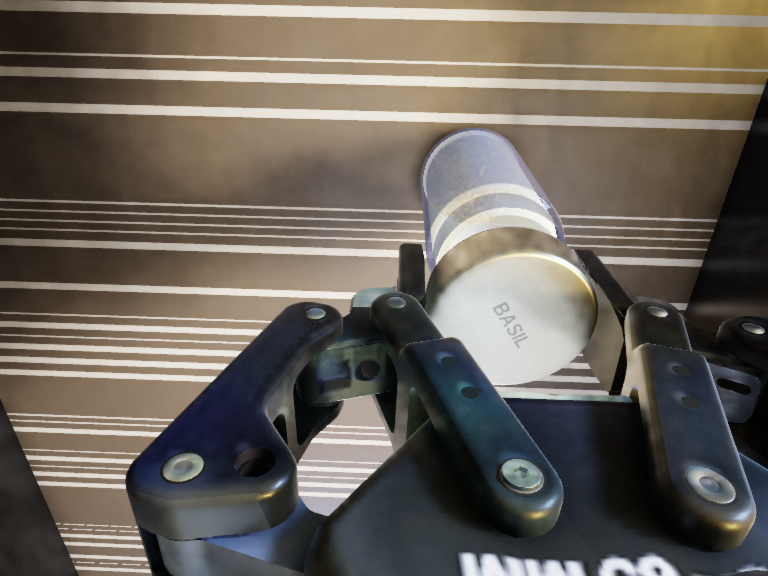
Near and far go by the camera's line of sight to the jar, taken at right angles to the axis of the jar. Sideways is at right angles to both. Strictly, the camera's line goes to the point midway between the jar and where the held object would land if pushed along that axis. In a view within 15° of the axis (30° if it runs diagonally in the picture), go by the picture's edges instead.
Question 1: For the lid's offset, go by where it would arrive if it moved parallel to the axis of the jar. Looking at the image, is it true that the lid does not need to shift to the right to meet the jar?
No
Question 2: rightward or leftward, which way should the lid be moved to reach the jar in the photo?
rightward
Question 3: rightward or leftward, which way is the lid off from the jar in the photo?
leftward
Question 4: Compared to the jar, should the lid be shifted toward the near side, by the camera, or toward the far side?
Toward the near side, 3.0 mm.
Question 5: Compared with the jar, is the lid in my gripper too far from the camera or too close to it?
It's too far from the camera.
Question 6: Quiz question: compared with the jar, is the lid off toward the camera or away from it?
Away from it
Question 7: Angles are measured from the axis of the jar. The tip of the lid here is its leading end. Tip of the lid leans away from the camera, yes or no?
No
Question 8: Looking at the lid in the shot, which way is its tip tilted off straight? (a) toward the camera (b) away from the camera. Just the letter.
a
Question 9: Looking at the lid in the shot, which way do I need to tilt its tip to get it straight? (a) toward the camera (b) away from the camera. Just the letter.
b
